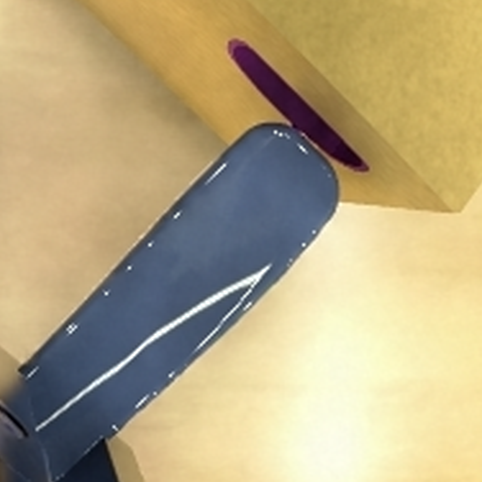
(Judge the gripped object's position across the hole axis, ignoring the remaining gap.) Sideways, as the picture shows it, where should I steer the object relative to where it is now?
Further left
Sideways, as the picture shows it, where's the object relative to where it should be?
Too far right
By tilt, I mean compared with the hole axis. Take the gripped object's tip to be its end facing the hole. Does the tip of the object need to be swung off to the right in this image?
No.
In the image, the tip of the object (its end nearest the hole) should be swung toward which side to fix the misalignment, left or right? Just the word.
left
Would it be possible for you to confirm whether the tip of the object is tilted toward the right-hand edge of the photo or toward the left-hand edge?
It is tilted toward the right-hand edge.
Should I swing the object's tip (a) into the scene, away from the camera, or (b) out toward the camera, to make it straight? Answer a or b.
a
